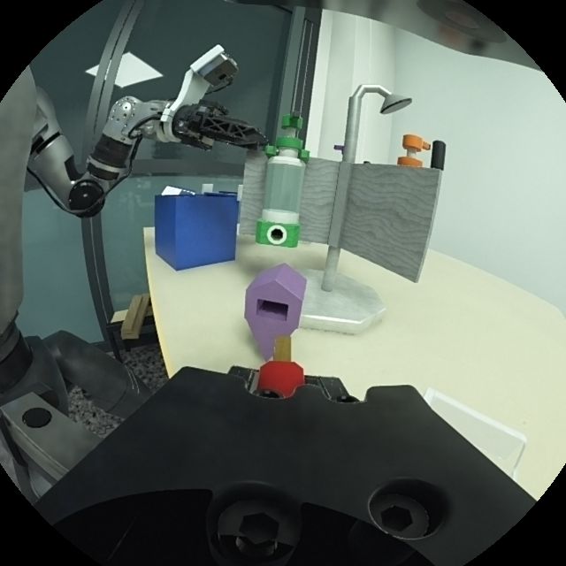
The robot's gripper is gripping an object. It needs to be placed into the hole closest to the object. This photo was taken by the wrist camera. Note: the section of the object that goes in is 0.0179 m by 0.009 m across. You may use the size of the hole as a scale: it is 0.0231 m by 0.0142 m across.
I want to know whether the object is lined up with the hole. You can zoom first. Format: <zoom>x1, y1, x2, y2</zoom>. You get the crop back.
<zoom>220, 270, 360, 410</zoom>
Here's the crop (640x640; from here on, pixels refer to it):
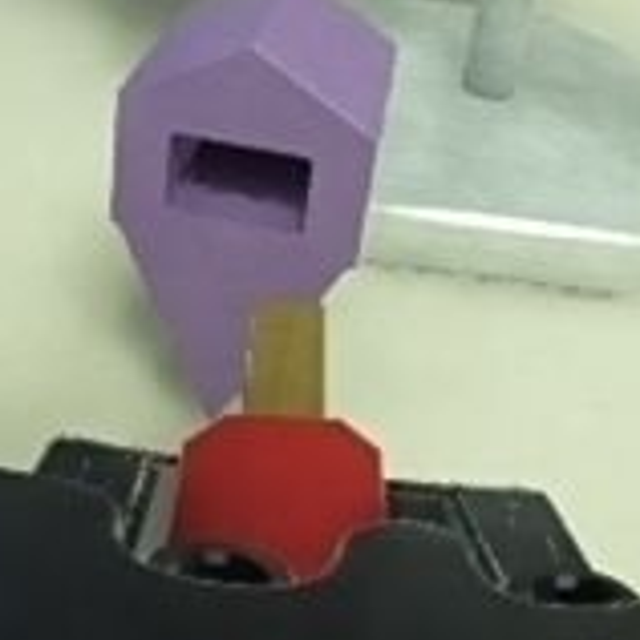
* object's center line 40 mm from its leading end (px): (278, 518)
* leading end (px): (290, 304)
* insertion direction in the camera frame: [0.17, -0.36, 0.92]
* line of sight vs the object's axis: 32 degrees
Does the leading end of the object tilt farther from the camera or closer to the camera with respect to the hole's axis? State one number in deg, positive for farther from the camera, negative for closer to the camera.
5
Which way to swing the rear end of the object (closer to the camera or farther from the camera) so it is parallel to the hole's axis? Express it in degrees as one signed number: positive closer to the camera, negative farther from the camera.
-5
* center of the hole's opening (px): (236, 184)
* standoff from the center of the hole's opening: 33.5 mm
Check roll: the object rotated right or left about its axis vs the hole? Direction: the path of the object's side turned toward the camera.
left
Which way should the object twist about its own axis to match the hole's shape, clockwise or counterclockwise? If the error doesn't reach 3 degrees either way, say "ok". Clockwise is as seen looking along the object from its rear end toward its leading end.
clockwise
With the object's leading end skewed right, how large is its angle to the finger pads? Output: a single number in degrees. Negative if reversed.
0
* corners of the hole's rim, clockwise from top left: (169, 131), (314, 158), (302, 235), (163, 208)
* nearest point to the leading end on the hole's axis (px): (183, 300)
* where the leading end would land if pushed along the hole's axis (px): (325, 185)
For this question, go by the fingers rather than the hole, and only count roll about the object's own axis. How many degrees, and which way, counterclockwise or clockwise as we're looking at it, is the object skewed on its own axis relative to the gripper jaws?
6 degrees counterclockwise
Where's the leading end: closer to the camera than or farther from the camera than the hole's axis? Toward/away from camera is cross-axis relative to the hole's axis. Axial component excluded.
closer
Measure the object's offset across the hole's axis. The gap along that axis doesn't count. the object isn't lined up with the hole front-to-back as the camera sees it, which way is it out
forward, toward the camera
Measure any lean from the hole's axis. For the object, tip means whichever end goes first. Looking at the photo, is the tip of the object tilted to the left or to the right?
To the left.
